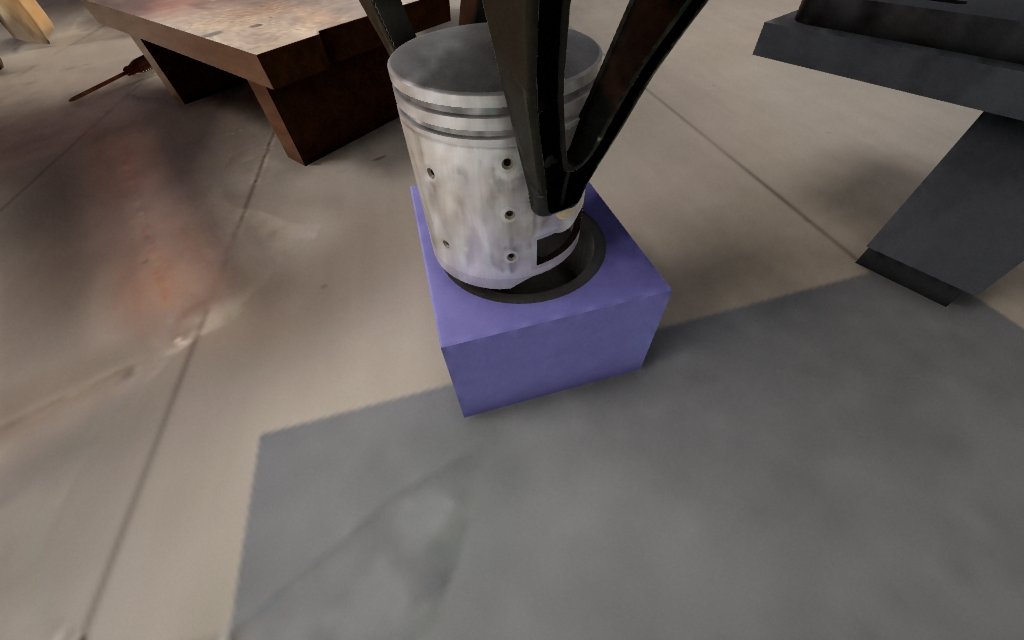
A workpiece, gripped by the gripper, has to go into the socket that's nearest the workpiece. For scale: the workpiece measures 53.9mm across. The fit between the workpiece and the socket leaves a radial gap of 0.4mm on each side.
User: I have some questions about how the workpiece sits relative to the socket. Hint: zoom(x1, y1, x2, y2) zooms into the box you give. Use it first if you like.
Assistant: zoom(260, 20, 680, 440)
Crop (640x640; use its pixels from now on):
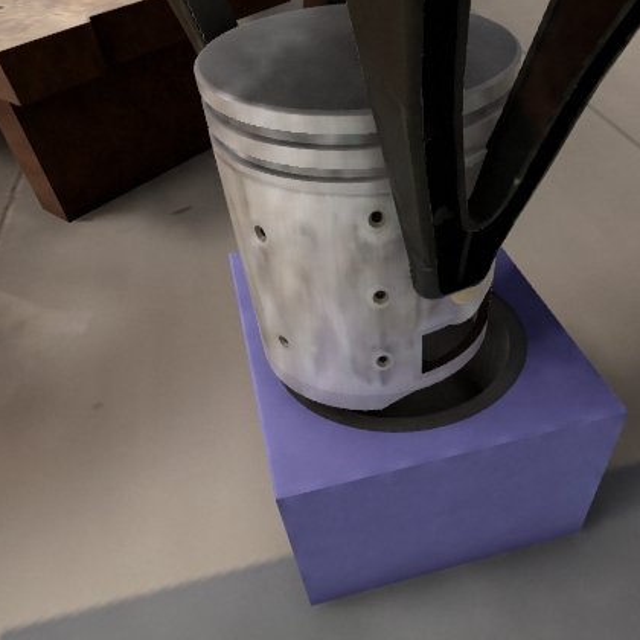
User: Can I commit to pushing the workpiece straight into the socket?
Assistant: Not yet. Shift the workpiece 6.1 mm right and 1.0 mm to the far side. Then guide it straight in.
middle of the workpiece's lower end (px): (374, 330)
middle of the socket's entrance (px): (398, 338)
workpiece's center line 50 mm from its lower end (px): (360, 105)
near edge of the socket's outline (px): (404, 418)
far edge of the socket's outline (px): (394, 275)
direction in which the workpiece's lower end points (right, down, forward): [0.03, 0.63, 0.78]
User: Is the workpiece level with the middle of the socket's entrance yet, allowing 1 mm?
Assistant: no
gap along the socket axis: 3.8 mm
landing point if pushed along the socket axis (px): (374, 342)
